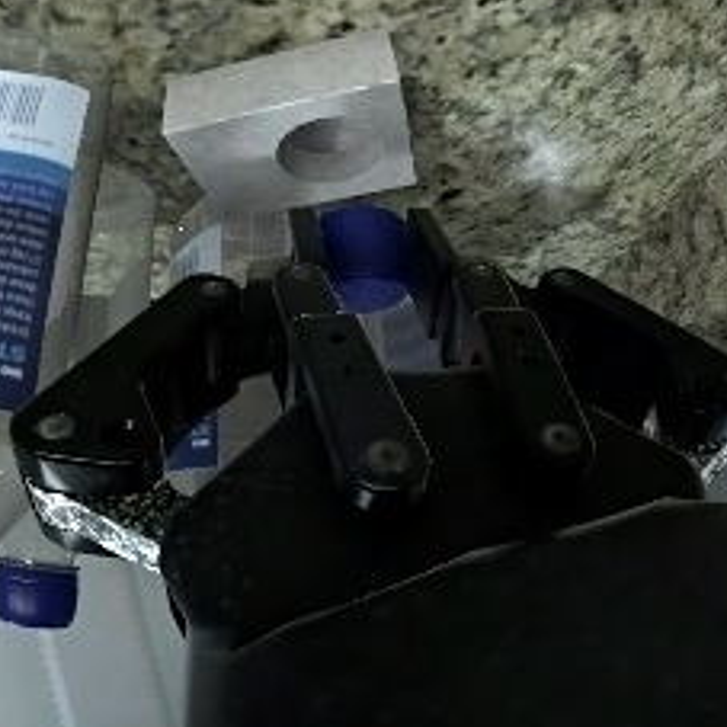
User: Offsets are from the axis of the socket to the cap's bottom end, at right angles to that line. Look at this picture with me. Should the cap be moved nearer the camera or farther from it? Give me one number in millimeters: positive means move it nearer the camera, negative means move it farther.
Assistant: -4 mm
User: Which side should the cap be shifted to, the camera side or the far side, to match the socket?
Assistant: The far side, 4 mm.
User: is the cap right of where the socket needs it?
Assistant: yes
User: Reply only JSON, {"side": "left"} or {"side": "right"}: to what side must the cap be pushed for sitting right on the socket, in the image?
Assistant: {"side": "left"}
